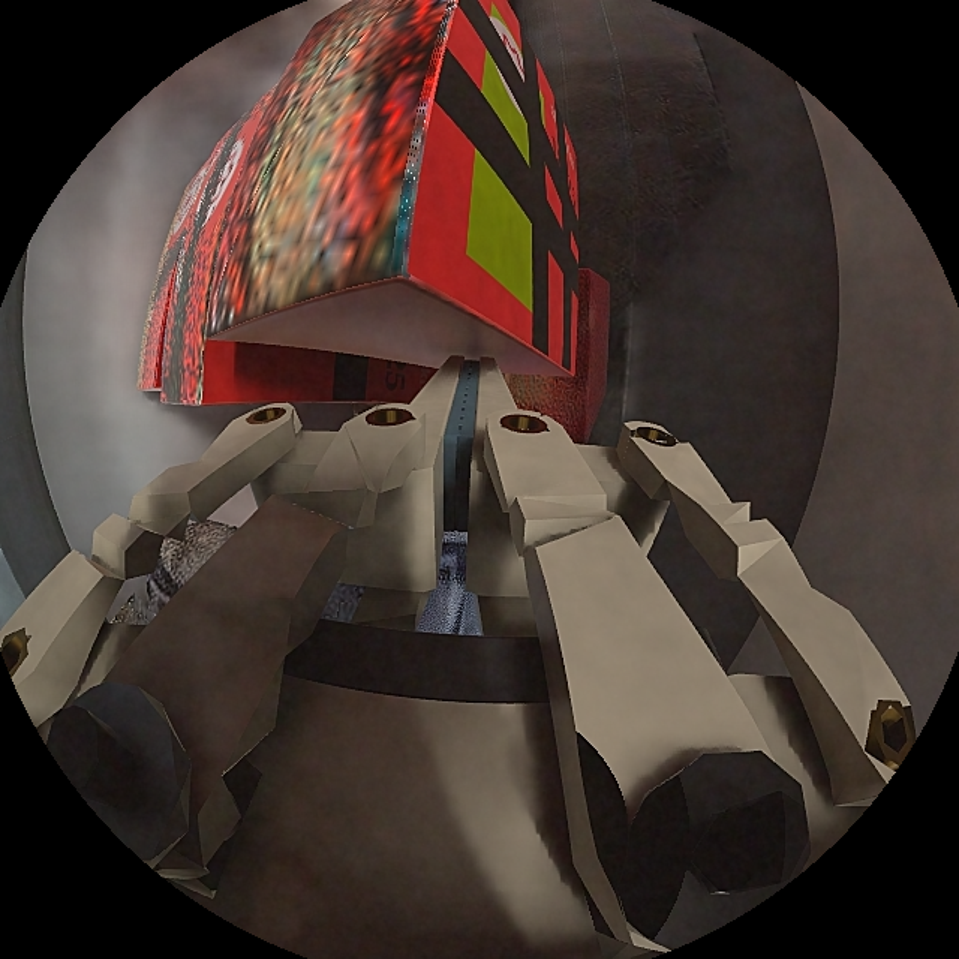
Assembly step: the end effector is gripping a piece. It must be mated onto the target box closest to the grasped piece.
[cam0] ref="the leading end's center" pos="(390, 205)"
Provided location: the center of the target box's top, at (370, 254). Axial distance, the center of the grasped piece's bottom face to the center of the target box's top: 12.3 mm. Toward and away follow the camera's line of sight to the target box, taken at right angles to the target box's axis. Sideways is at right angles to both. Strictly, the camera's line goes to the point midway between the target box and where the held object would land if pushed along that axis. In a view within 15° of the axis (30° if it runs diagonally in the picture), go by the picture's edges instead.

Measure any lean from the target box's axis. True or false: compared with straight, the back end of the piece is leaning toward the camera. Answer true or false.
false
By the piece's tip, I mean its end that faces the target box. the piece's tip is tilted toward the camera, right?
yes
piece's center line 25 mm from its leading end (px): (452, 188)
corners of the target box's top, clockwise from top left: (288, 72), (462, 200), (439, 405), (198, 407)
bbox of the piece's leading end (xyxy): [203, 23, 472, 372]
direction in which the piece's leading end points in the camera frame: [-0.91, -0.14, 0.39]
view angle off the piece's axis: 55.4°
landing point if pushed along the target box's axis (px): (365, 214)
